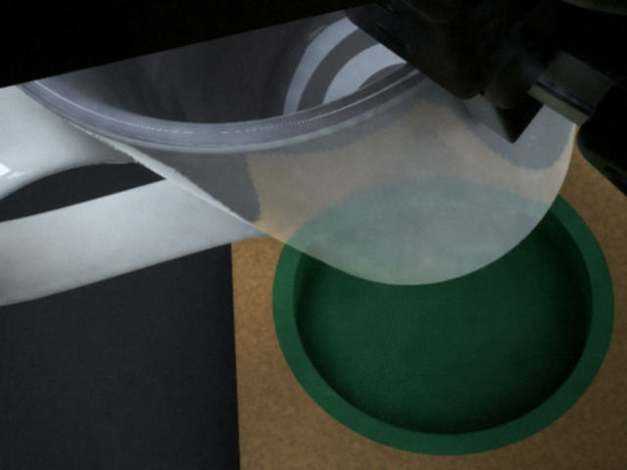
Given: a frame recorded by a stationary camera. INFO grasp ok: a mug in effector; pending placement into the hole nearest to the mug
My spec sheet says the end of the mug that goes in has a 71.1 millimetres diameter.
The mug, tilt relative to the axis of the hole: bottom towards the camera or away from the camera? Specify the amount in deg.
Away, 17°
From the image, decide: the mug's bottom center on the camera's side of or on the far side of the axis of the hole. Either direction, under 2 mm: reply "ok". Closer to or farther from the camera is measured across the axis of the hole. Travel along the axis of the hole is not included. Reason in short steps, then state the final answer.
Bottom at (412, 130), hole at (441, 293)
Gap along the axis ≈ 44.5 mm
Pushed straight in, it lands at (411, 232)
Its miss has a component of 60.1 px away from the camera
Scale that way ≈ 3.58 px/mm
Offset = 60.1 / 3.58 = 16.8 mm
So: Far side
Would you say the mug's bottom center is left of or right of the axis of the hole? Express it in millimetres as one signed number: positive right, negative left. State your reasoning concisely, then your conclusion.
Bottom at (412, 130), hole at (441, 293)
Gap along the axis ≈ 44.5 mm
Pushed straight in, it lands at (411, 232)
Its miss has a component of 32.0 px left
Scale that way ≈ 4.1 px/mm
Offset = 32.0 / 4.1 = 7.8 mm
So: -7.8
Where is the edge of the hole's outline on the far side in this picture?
(444, 168)
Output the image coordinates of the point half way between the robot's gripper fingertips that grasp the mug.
(514, 36)
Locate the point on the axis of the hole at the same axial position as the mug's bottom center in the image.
(447, 197)
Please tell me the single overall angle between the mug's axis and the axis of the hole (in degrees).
19°
